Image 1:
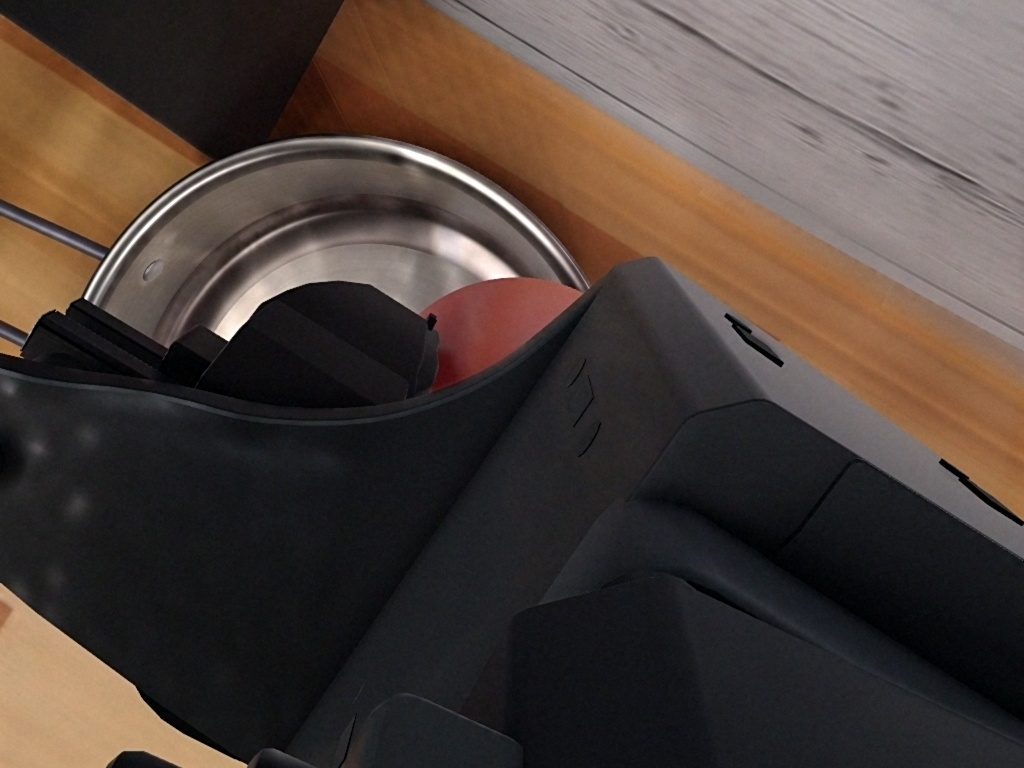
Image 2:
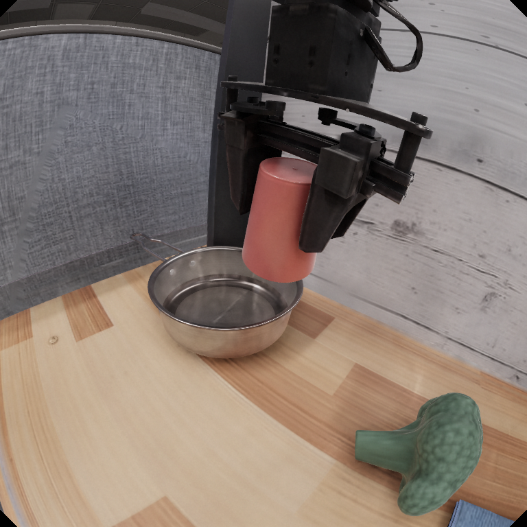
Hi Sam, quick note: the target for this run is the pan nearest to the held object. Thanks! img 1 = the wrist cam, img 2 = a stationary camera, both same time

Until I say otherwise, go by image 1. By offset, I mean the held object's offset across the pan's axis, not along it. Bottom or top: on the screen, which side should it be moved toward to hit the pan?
bottom
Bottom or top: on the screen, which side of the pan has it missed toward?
top
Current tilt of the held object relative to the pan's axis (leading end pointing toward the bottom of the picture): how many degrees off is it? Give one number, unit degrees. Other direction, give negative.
-15
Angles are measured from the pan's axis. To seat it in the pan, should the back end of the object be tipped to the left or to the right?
left
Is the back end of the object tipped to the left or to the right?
right
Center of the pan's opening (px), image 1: [334, 424]
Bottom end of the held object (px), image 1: [516, 419]
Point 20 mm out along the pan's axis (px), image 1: [304, 424]
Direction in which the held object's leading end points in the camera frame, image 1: [0.00, -0.23, 0.97]
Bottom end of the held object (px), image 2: [278, 256]
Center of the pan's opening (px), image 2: [225, 278]
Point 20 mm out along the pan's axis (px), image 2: [225, 248]
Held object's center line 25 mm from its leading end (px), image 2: [285, 219]
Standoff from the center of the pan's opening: 19.6 mm
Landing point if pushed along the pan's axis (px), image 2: [275, 285]
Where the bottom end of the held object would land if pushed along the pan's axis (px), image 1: [524, 419]
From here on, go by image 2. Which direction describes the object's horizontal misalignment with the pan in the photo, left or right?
Right
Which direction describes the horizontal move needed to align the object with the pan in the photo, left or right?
Left
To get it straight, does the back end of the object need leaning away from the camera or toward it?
Away from the camera
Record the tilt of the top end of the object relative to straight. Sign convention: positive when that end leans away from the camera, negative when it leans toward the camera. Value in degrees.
-16°
